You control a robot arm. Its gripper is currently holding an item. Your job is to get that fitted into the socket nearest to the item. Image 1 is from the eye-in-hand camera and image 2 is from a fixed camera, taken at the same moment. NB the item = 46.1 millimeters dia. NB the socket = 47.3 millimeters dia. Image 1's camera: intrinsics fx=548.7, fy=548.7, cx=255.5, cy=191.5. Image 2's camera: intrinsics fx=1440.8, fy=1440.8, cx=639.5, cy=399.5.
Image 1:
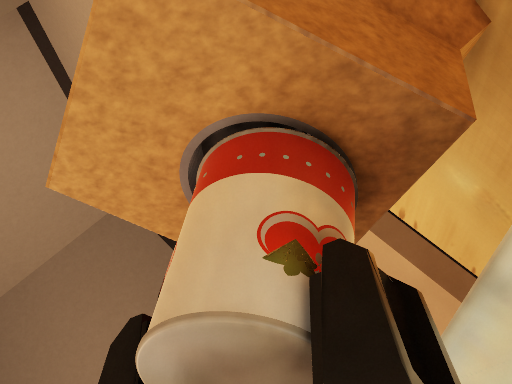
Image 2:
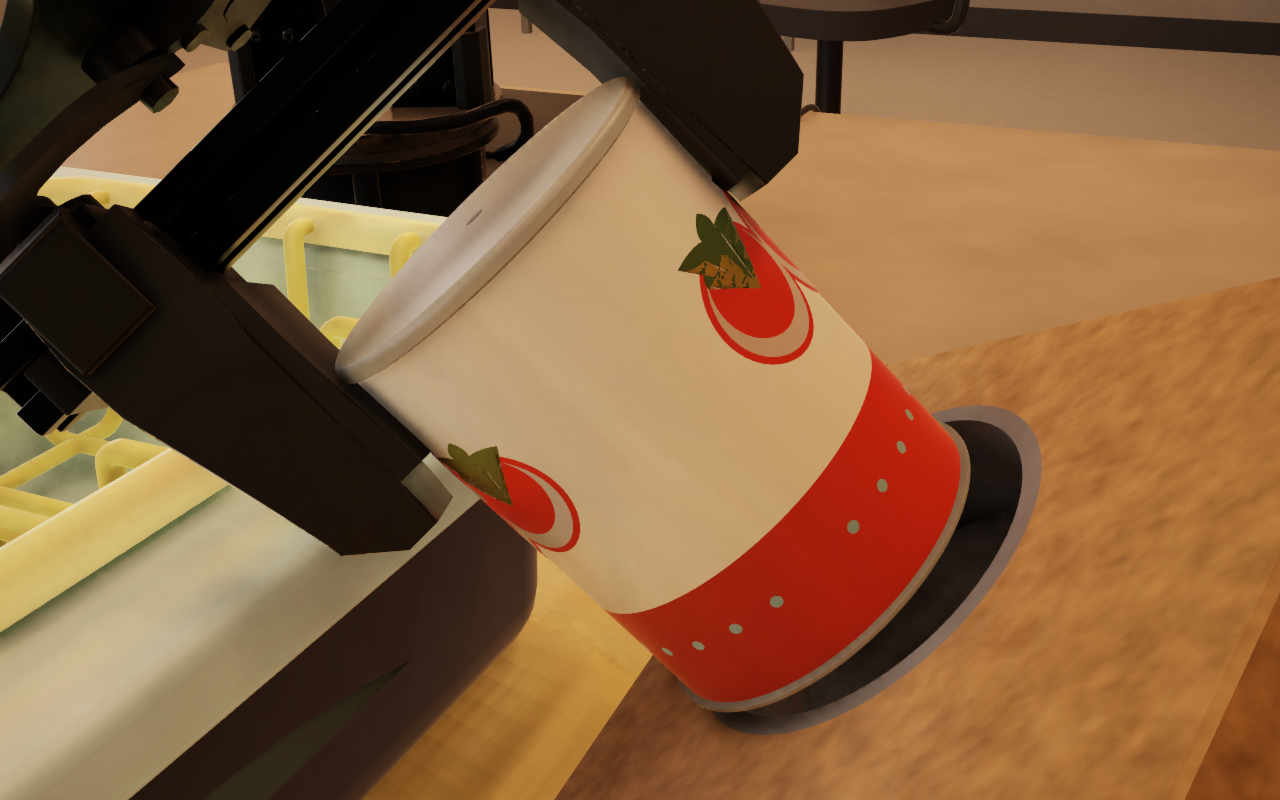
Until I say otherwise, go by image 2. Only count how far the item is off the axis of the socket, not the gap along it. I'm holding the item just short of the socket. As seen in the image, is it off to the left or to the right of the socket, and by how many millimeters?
To the left, 3.7 mm

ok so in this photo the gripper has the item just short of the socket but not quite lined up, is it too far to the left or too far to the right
too far to the left

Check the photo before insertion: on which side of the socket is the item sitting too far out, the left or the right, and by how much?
The left, 3.7 mm
